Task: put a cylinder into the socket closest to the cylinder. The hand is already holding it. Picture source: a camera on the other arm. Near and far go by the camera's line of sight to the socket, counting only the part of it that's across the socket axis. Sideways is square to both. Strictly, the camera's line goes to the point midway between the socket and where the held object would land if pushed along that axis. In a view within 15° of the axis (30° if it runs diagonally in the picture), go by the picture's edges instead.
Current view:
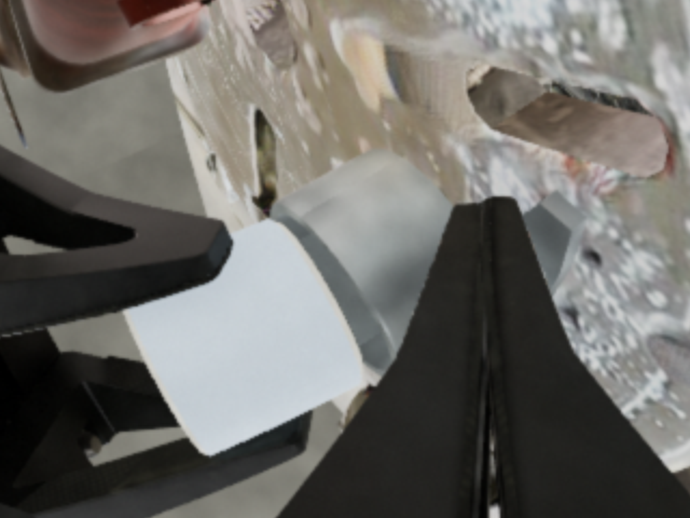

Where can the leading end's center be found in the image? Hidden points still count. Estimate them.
[316, 300]
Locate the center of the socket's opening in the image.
[329, 294]
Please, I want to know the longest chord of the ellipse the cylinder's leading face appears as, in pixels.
188
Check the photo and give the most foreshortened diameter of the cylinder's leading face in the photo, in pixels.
34
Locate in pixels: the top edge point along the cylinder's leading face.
[273, 218]
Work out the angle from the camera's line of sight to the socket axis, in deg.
76.9
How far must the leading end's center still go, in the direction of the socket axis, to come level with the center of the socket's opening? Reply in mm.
2.7 mm
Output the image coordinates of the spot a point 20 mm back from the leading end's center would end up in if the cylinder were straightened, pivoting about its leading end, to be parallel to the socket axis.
[224, 354]
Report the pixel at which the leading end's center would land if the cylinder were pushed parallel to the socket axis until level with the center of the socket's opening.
[329, 292]
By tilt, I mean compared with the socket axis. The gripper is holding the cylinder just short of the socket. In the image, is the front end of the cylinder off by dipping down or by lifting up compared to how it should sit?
down
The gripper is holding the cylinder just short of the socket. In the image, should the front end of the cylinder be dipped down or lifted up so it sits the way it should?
up
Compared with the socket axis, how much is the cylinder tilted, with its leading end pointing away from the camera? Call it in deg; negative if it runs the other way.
-1.6
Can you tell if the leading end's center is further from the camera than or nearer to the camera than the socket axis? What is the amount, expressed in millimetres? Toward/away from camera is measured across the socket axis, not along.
0.5 mm nearer
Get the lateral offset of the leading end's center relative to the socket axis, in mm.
0.6
